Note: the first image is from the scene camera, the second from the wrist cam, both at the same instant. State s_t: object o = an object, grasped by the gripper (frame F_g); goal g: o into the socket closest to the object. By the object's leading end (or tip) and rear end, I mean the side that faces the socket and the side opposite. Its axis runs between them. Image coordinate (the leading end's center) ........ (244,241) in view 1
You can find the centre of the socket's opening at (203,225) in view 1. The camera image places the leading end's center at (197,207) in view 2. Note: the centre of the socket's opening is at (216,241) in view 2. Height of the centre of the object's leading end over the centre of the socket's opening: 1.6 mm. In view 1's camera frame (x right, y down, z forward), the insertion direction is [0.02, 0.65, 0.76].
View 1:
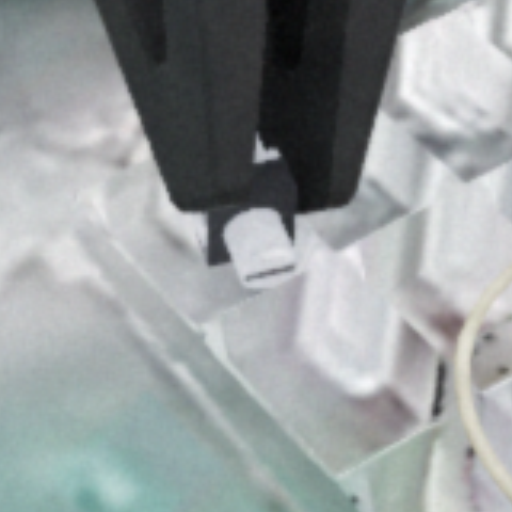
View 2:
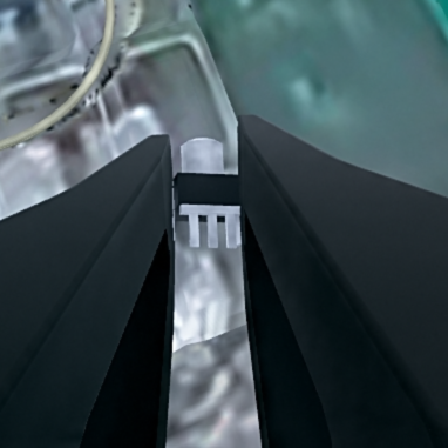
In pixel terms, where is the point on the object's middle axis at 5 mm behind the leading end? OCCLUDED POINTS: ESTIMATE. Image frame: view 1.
(245,211)
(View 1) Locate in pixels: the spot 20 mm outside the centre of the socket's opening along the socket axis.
(214,84)
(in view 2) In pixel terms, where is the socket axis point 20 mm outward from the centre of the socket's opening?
(241,220)
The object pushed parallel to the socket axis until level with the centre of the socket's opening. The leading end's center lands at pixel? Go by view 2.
(195,208)
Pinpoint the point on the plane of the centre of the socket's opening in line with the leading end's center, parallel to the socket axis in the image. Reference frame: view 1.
(243,251)
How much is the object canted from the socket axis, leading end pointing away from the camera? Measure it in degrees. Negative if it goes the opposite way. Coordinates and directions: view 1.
+6
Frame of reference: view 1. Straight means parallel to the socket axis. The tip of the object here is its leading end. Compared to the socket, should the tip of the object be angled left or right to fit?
Left.
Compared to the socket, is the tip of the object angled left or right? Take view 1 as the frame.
Right.
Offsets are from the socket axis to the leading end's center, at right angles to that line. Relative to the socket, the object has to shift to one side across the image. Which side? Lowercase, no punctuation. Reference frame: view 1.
left
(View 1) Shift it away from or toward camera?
Away
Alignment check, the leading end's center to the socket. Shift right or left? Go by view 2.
right
